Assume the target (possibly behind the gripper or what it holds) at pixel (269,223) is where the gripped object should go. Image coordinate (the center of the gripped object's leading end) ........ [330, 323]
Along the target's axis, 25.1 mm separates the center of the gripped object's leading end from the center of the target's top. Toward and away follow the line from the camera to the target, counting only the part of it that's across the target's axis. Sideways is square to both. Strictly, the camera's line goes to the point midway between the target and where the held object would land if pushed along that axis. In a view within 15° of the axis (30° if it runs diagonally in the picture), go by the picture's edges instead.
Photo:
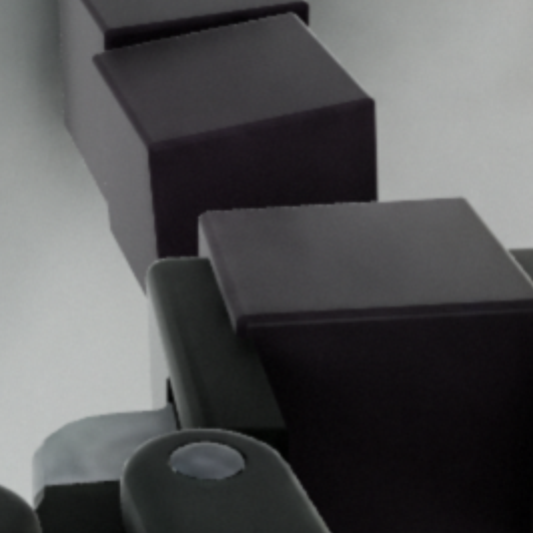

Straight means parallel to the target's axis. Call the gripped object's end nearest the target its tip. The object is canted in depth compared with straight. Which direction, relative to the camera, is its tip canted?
Away from the camera
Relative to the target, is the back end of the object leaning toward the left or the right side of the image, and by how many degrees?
Toward the left side, 4 degrees
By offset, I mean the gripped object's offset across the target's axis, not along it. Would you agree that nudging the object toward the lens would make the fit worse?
Yes
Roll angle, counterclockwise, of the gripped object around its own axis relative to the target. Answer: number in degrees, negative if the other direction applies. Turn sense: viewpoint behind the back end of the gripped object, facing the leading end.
-5
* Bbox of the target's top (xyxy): [147, 97, 384, 342]
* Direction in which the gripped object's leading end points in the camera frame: [0.05, -0.33, 0.94]
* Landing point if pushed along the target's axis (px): [246, 201]
